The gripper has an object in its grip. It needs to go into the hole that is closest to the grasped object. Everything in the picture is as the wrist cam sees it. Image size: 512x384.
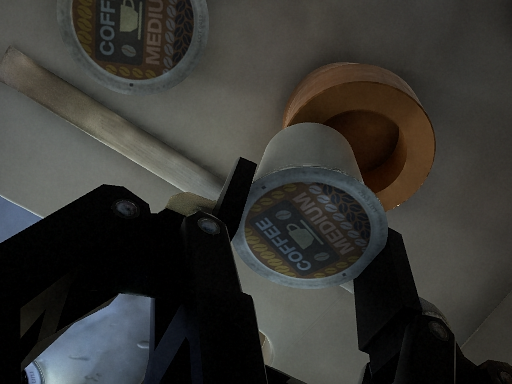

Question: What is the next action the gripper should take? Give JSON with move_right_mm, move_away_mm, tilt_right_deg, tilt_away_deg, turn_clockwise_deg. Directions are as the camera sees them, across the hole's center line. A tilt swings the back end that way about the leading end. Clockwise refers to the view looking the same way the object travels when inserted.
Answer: {"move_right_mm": 19.7, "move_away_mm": 3.8, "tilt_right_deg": 0, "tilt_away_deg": -4, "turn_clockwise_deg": 0}
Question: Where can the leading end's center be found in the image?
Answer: [308, 162]
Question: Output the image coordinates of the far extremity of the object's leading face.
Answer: [311, 199]
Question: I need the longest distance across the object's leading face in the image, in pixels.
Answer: 91 px
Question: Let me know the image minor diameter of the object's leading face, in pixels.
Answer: 78 px
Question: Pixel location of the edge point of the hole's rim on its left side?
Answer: [307, 159]
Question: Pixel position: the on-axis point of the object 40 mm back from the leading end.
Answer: [307, 224]
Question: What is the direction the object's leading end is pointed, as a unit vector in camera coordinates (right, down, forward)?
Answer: [0.11, -0.57, 0.82]
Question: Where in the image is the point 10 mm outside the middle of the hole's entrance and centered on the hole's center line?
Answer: [358, 167]
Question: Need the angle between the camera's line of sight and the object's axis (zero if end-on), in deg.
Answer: 31°
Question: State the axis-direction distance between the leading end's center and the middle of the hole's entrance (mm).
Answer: 10.3 mm
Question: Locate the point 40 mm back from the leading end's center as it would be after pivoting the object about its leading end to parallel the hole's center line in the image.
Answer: [305, 218]
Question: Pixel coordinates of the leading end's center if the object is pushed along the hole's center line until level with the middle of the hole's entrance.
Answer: [308, 151]
